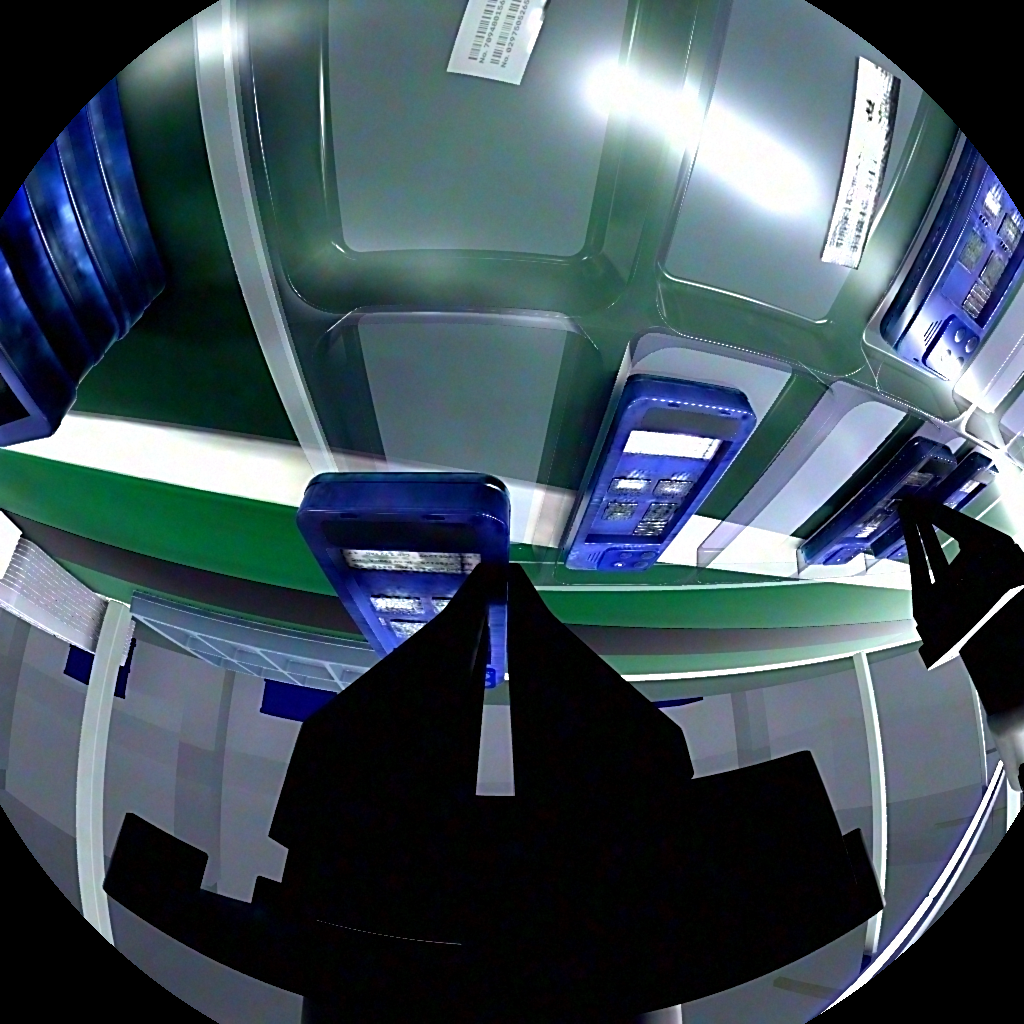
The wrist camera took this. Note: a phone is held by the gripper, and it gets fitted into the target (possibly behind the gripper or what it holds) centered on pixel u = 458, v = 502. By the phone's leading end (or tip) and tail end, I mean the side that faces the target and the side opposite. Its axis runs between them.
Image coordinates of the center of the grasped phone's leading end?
x=439, y=598
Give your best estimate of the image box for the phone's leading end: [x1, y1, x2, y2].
[316, 468, 516, 660]
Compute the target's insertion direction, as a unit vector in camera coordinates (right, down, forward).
[0.00, -0.84, 0.55]
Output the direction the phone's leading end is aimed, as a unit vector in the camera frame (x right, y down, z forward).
[0.00, -0.75, 0.66]
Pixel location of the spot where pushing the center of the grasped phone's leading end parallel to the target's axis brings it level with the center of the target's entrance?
x=447, y=513
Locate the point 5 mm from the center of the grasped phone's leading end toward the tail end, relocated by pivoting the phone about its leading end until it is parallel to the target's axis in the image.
x=438, y=611
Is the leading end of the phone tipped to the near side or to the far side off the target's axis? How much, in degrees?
8° to the far side
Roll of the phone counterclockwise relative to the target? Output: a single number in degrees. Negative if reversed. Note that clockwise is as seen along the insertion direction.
3
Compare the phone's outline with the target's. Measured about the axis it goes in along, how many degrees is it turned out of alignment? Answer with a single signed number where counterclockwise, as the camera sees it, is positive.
+3 degrees
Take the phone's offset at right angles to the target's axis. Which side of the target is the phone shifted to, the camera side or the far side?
The far side, 8.4 mm.
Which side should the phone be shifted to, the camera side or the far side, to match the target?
The camera side, 8.4 mm.
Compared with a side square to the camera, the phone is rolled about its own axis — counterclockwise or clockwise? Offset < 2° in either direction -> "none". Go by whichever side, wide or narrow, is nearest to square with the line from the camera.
Counterclockwise
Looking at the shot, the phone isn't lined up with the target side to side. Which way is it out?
Left
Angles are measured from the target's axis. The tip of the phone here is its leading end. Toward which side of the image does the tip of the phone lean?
Right
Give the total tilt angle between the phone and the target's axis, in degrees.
8
